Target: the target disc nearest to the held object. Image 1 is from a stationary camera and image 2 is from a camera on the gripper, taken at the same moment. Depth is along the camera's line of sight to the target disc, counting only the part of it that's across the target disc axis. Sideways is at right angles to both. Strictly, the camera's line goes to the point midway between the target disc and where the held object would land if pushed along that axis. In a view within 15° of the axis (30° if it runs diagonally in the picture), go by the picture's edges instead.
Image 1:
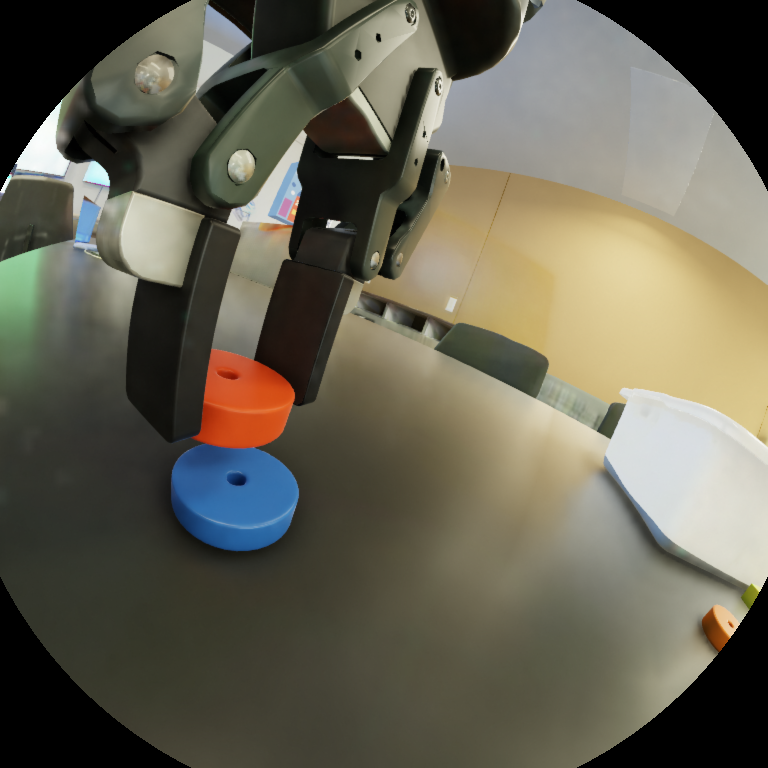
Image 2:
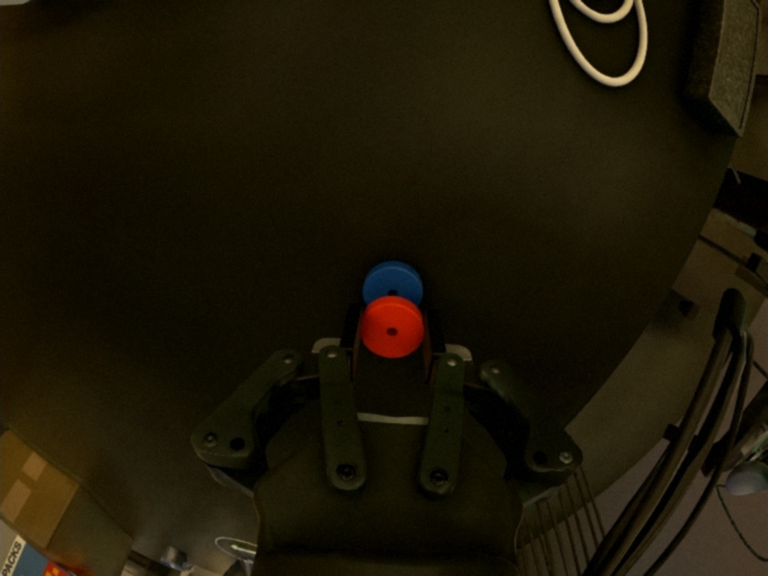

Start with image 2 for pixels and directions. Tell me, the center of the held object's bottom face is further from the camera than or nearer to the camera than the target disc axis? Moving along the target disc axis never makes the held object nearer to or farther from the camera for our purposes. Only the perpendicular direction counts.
further

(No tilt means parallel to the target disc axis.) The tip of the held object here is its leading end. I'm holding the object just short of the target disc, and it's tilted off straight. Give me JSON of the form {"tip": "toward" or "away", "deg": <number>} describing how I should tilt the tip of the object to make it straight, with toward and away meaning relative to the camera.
{"tip": "toward", "deg": 1.6}

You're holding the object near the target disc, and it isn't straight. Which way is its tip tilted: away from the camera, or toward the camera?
away
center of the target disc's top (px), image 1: (236, 477)
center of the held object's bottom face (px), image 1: (219, 409)
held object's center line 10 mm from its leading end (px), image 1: (227, 373)
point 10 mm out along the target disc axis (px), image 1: (242, 446)
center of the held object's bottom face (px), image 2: (392, 322)
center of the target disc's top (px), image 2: (392, 294)
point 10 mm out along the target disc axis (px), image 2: (392, 302)
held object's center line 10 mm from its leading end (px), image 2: (392, 332)
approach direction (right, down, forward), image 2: [0.03, -0.47, 0.88]
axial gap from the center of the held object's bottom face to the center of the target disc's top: 15.4 mm
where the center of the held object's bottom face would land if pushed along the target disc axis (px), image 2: (392, 308)
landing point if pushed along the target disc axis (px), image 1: (211, 457)

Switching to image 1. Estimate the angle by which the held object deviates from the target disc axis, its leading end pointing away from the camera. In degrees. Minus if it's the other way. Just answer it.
1.2

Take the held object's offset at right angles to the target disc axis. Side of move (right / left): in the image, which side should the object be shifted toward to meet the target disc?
Right

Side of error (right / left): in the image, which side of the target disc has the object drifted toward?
Left

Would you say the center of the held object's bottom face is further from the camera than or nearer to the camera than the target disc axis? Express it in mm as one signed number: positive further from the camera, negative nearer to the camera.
6.3

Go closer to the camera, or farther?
Closer.
